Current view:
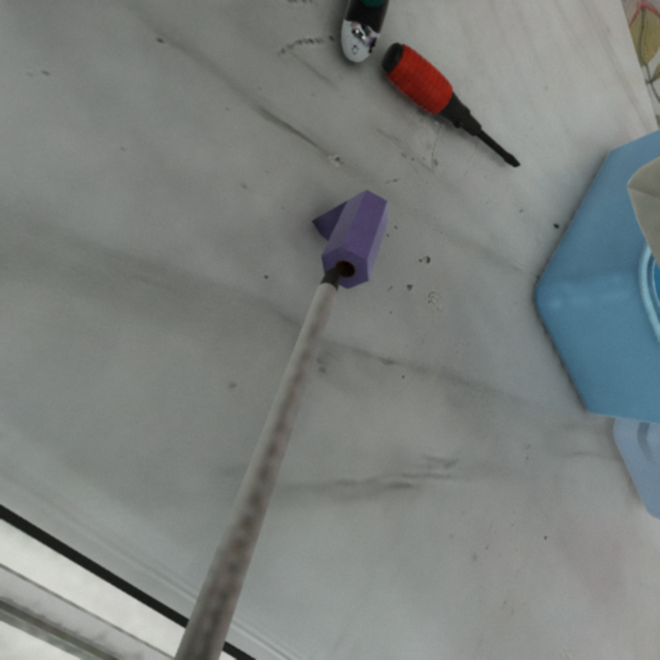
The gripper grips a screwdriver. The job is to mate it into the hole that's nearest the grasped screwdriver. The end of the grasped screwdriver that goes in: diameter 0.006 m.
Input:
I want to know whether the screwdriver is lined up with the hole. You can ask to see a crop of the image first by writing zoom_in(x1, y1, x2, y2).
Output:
zoom_in(280, 220, 390, 330)
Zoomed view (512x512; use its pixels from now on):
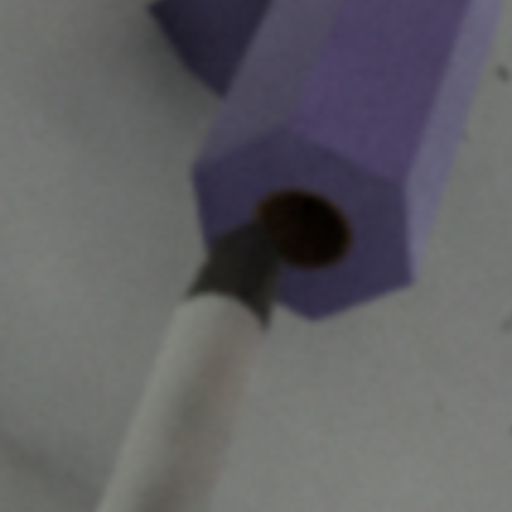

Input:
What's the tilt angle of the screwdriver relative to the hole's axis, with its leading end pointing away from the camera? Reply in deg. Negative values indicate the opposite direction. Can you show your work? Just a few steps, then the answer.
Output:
If it were straight, the screwdriver would be seen about 42° from end-on
It's seen about 36° from end-on
Its rear end leans 42 - 36 = 6° toward the camera, so its leading end points away from the camera
Answer: 6

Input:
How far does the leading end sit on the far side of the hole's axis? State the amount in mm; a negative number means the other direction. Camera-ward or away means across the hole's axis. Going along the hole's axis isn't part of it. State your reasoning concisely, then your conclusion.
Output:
Leading end at [256, 225], hole at [301, 229]
Gap along the axis ≈ 4.5 mm
Pushed straight in, it lands at [273, 185]
Its miss has a component of 30.3 px toward the camera
Scale that way ≈ 10.65 px/mm
Offset = 30.3 / 10.65 = 2.8 mm
Answer: -2.8

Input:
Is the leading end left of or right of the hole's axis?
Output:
left

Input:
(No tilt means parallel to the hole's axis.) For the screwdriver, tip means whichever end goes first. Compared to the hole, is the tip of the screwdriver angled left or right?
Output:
Left.

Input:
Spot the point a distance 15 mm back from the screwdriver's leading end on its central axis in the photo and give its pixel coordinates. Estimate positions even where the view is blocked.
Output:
[208, 360]

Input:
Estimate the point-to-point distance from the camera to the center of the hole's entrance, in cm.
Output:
12.4 cm

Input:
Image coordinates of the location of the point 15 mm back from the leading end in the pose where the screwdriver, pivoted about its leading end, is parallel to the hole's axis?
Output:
[193, 373]

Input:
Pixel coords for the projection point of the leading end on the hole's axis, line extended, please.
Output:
[285, 270]
